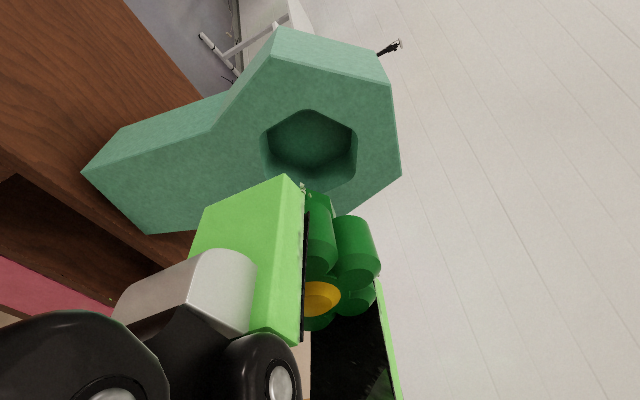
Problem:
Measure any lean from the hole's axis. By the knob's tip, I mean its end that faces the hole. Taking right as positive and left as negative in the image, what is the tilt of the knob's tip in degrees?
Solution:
-4°
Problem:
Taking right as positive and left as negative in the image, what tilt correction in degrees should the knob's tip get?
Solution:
4°
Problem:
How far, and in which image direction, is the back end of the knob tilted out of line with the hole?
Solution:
4° to the right
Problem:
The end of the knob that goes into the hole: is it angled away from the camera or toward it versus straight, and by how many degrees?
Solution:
Away from the camera, 3°
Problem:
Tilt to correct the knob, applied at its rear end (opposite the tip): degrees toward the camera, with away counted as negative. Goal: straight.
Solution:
-3°
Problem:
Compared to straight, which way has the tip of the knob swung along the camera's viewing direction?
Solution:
Away from the camera
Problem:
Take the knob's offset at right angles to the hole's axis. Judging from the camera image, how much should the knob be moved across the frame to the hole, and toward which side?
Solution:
2 mm toward the right
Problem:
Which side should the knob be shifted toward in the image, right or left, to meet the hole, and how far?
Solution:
Right, 2 mm
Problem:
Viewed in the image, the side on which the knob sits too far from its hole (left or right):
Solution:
Left
